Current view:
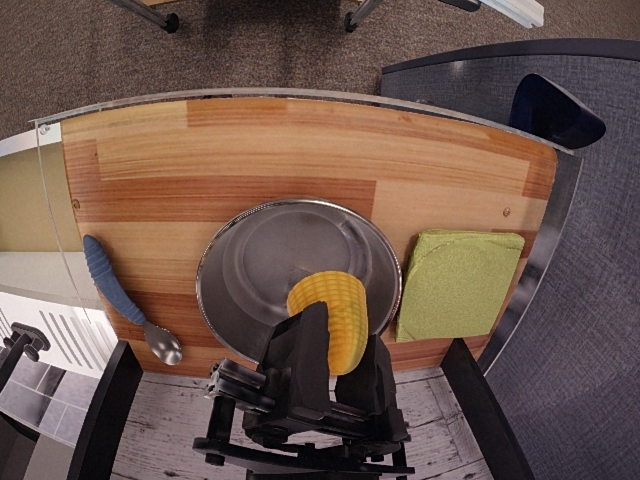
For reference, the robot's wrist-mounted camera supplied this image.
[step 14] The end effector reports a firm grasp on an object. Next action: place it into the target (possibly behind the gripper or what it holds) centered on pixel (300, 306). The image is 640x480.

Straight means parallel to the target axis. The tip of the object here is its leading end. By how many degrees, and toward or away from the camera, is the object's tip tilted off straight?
6 degrees, toward the camera.
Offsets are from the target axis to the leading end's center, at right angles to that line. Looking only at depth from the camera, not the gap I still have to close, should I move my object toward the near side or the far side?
Toward the far side.
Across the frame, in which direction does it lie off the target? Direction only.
right
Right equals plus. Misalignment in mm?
14 mm
